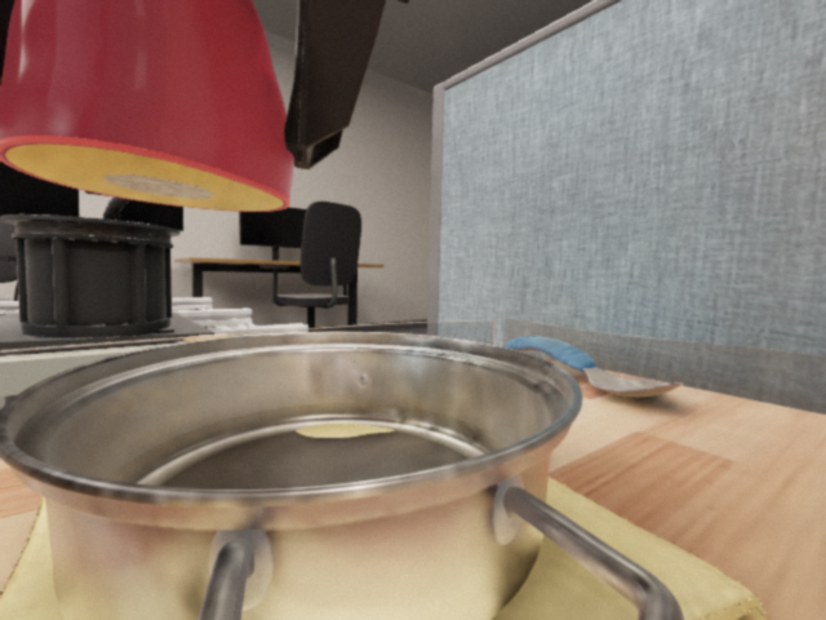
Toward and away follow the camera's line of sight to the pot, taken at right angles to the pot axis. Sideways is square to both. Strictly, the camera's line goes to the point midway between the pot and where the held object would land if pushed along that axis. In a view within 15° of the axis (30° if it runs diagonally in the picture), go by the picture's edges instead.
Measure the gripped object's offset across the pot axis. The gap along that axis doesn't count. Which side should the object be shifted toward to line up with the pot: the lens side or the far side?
the far side
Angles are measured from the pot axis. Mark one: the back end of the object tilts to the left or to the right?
right
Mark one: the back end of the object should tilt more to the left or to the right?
left
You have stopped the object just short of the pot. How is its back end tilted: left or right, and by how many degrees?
Right, 3°
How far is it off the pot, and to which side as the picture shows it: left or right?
30 mm to the left
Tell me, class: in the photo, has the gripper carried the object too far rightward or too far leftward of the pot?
It has carried it too far leftward.
